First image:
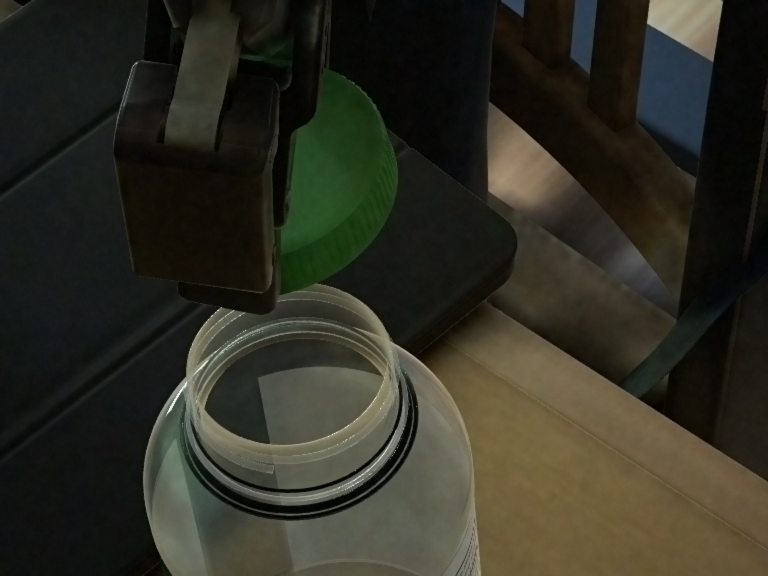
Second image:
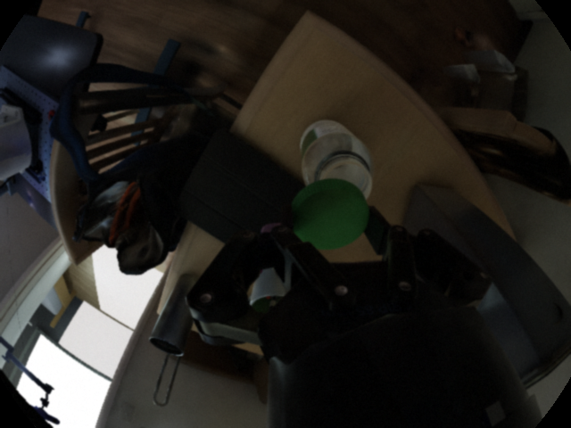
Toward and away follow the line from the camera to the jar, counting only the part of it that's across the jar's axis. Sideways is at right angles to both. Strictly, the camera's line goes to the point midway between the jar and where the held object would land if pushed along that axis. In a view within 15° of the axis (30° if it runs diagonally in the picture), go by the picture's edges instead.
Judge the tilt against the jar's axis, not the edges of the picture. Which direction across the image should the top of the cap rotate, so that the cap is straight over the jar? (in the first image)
Right
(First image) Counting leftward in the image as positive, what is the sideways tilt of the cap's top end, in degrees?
6°
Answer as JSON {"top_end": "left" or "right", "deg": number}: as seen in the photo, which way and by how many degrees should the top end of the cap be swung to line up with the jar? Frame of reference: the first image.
{"top_end": "right", "deg": 6}
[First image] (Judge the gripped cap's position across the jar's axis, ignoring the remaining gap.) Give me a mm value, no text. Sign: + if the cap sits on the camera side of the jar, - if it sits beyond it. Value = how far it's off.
-21.6
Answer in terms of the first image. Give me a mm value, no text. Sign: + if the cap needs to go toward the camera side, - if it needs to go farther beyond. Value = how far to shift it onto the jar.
21.6
